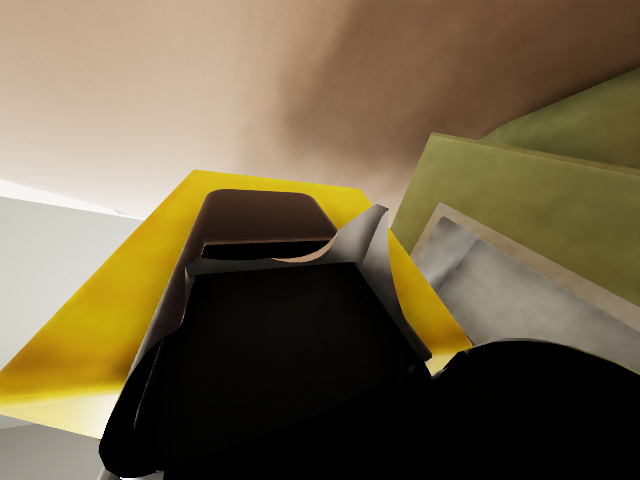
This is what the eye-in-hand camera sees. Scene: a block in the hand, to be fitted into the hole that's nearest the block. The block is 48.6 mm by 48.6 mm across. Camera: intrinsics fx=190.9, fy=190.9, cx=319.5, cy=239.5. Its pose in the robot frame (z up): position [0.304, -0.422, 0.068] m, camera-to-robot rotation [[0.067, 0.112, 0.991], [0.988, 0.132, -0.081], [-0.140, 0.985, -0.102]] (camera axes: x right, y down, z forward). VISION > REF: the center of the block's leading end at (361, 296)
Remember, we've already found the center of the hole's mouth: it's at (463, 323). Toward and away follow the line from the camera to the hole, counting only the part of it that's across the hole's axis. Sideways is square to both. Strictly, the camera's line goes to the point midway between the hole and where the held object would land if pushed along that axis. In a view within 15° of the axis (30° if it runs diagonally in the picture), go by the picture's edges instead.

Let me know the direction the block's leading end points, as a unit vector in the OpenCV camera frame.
[0.97, 0.05, 0.24]
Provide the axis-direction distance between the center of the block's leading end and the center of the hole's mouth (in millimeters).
32
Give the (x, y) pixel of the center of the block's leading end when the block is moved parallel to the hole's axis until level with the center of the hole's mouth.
(437, 285)
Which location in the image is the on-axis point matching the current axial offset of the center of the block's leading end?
(381, 345)
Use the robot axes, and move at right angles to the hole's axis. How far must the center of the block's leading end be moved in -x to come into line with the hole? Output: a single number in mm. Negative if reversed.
7
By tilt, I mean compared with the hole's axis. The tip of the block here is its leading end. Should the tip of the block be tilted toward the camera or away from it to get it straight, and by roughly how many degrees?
Away from the camera, 4°
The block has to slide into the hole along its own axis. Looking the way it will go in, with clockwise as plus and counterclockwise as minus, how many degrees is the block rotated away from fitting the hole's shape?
+5°
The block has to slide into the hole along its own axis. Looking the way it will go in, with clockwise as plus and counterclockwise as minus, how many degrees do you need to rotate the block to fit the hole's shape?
-5°
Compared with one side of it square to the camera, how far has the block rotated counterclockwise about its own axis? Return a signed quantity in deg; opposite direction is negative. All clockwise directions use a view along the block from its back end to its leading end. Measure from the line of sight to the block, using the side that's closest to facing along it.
33
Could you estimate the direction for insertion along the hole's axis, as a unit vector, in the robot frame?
[0.40, 0.89, -0.20]
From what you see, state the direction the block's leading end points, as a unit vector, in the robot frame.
[0.30, 0.95, -0.11]
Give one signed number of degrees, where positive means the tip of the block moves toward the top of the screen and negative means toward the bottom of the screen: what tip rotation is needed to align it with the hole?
7
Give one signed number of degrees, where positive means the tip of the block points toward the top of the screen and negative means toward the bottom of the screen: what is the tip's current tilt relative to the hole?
-7
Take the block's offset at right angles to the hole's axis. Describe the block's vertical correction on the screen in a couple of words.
Move it down
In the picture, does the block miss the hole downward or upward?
It misses upward in the picture.
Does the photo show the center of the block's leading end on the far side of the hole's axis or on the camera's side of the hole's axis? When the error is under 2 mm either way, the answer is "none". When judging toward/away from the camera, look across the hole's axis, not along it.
far side
